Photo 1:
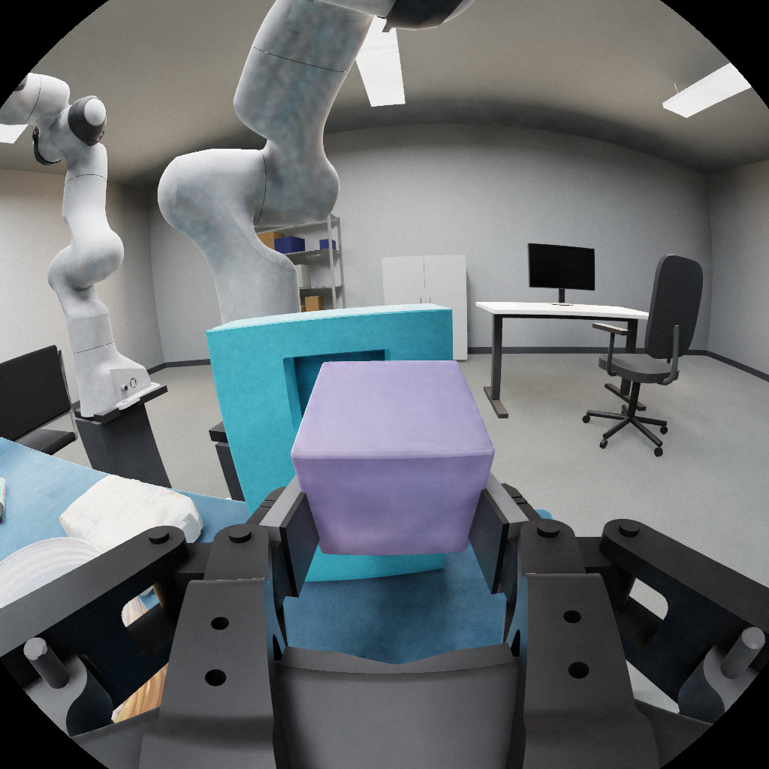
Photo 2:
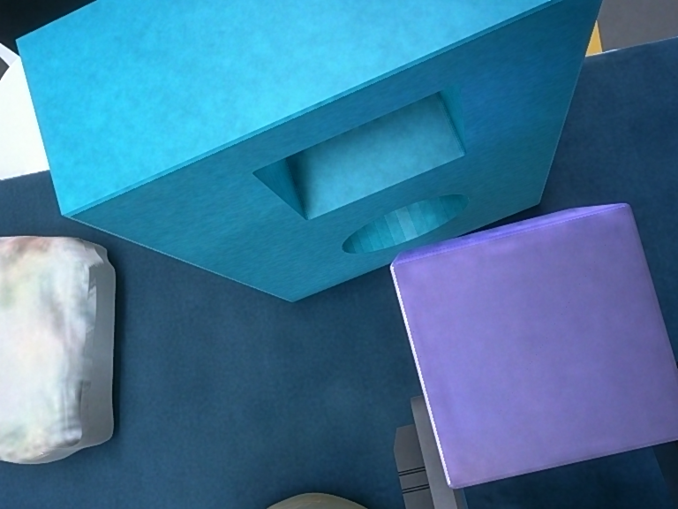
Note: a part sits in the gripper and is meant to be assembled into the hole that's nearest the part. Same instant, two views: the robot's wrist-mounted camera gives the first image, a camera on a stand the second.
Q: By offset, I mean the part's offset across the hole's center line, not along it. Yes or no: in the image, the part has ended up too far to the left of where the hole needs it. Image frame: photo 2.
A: No

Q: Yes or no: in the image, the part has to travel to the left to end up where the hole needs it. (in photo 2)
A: Yes

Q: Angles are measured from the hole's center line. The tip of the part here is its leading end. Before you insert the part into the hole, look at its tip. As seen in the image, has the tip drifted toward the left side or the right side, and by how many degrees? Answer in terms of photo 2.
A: The right side, 7 degrees

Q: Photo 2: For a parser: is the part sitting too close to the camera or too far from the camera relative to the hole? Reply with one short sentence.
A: It is too close to the camera.

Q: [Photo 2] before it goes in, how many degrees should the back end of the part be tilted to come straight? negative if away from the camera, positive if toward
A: +14°

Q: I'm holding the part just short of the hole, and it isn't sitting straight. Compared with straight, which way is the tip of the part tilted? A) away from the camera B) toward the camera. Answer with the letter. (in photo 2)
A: B

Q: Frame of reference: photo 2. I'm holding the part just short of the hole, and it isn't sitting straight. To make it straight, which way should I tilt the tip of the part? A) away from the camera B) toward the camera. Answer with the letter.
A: A
